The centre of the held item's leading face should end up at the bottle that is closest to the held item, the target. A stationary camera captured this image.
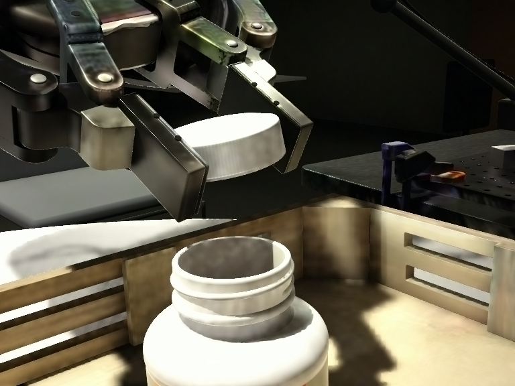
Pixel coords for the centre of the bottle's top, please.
x=231, y=255

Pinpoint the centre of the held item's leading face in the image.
x=225, y=161

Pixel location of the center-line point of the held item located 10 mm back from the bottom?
x=219, y=132

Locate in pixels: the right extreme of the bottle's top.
x=291, y=252

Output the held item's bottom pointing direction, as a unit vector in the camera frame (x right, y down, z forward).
[0.18, 0.93, 0.31]

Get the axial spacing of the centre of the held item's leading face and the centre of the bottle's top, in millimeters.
22.2 mm

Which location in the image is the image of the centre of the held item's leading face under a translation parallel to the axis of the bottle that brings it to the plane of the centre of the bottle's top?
x=228, y=226

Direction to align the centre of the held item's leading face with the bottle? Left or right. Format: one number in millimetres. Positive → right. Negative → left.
0.6

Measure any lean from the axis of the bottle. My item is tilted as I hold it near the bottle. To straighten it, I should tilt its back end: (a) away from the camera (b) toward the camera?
a

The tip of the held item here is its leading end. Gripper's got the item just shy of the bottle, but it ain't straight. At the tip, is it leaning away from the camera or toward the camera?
Away

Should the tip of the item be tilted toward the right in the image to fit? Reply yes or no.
no

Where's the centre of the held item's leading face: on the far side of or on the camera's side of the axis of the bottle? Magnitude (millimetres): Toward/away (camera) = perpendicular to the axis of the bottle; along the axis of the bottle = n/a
Far side, 26.8 mm

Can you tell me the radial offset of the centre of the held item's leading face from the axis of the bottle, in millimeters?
26.8 mm
